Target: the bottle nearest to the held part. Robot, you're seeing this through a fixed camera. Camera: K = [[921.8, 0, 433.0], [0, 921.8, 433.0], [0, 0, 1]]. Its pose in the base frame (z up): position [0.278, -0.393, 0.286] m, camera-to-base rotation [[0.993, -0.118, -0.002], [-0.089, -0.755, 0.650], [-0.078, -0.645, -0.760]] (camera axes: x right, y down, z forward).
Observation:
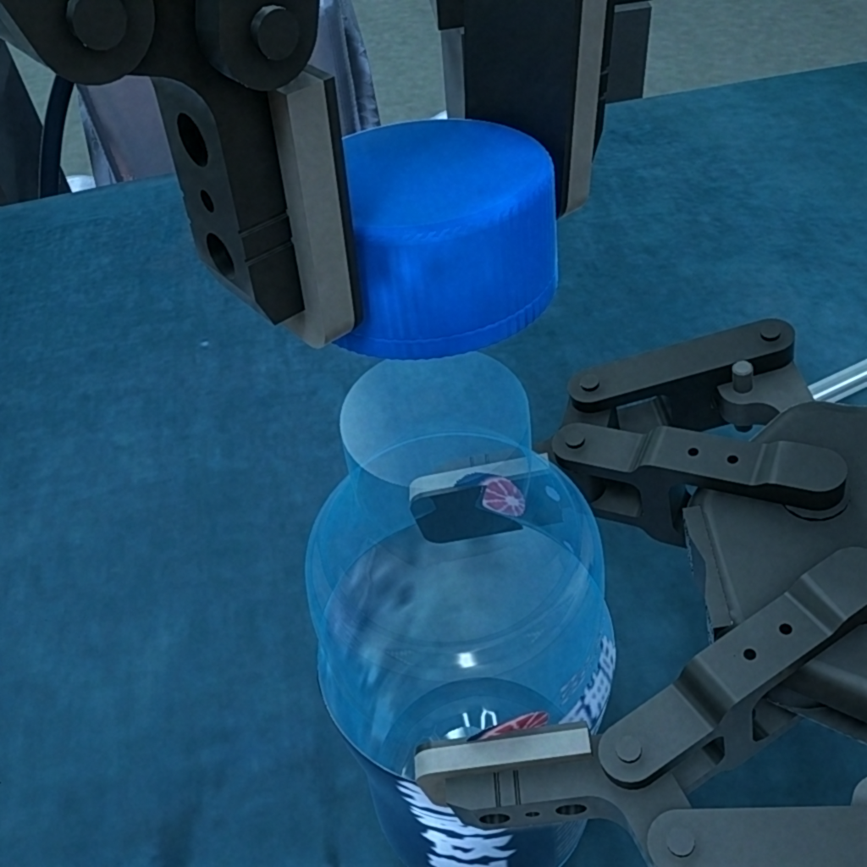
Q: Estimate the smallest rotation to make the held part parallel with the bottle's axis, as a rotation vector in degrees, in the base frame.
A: [10, 1, 0]

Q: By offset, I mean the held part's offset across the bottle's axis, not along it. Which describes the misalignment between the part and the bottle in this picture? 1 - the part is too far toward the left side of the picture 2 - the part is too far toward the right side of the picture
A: 2

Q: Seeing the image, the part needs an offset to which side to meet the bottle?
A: The left

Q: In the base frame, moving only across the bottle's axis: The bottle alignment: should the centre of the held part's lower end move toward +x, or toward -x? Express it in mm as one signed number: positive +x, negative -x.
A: -1.7

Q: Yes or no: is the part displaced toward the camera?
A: No

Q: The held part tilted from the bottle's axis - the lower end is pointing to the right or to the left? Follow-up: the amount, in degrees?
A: 1° right

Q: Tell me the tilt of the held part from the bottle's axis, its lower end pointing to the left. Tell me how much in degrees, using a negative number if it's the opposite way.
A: -1

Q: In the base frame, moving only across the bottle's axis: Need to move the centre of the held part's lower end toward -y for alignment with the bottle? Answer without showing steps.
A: Yes

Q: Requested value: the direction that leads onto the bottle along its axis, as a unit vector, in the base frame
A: [0.00, 0.00, -1.00]

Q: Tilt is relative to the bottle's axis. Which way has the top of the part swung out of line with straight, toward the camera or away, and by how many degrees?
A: Away from the camera, 10°

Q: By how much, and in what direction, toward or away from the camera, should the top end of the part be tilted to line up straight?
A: 10° toward the camera
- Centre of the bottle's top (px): (433, 412)
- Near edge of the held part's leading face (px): (438, 359)
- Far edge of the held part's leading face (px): (423, 228)
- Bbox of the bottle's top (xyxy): [341, 345, 528, 487]
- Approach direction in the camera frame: [0.08, 0.64, 0.76]
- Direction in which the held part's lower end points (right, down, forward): [0.11, 0.77, 0.63]
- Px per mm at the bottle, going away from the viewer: 4.2
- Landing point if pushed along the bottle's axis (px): (440, 391)
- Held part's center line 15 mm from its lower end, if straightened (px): (421, 209)
